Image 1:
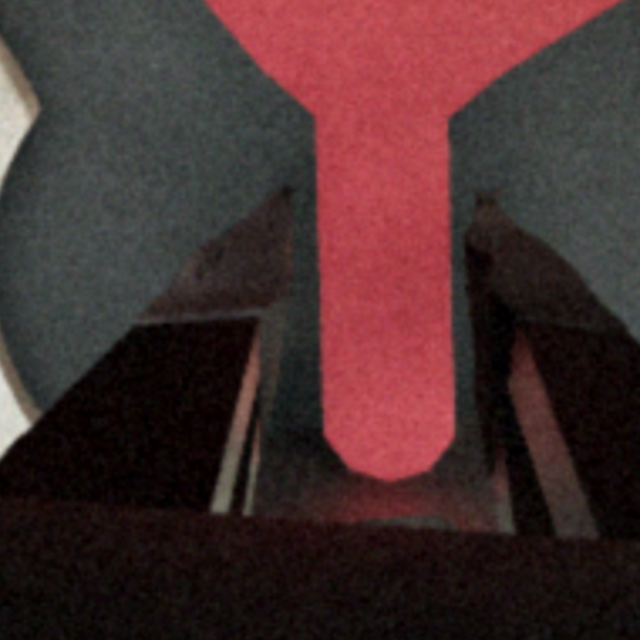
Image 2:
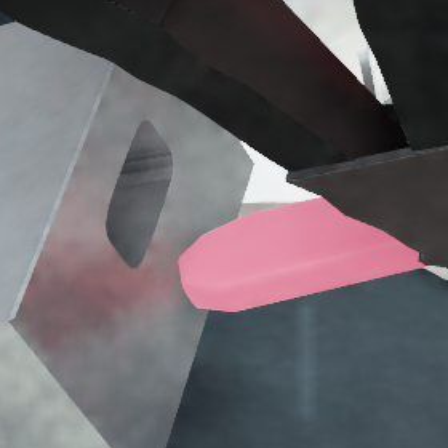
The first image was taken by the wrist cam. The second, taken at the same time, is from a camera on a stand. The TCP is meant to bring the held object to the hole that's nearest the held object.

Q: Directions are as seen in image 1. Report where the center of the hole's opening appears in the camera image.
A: (377, 551)

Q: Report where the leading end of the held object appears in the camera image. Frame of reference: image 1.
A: (385, 462)

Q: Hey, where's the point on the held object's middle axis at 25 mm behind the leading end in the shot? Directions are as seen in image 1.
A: (392, 353)

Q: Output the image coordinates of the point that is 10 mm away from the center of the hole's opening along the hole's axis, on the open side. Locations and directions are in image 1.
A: (378, 507)

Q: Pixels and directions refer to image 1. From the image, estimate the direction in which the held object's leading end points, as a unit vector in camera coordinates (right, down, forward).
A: [-0.10, 0.57, 0.82]

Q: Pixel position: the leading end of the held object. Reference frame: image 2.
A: (190, 270)

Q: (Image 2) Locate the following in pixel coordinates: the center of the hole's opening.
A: (140, 193)

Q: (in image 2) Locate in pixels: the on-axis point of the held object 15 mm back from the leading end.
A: (280, 253)

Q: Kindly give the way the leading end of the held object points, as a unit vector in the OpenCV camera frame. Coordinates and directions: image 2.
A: [-0.70, 0.19, 0.69]

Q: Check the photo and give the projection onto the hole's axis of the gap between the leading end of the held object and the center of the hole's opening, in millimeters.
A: 1.6

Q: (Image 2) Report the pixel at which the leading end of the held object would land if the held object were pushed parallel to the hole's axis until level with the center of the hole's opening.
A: (180, 271)

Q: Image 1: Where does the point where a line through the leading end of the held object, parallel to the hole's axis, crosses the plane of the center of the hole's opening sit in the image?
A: (385, 469)

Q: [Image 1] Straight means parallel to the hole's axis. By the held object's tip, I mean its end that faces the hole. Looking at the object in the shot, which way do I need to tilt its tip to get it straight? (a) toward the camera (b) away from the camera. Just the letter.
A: a

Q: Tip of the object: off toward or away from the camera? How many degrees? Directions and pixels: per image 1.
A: Away, 4°

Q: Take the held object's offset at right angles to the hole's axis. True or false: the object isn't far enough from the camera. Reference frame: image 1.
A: False

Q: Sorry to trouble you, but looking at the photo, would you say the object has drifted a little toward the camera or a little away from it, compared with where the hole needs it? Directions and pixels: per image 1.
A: away

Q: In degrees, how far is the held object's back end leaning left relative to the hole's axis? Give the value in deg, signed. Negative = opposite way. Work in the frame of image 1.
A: -1

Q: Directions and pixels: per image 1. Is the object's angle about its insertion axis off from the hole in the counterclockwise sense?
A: No.
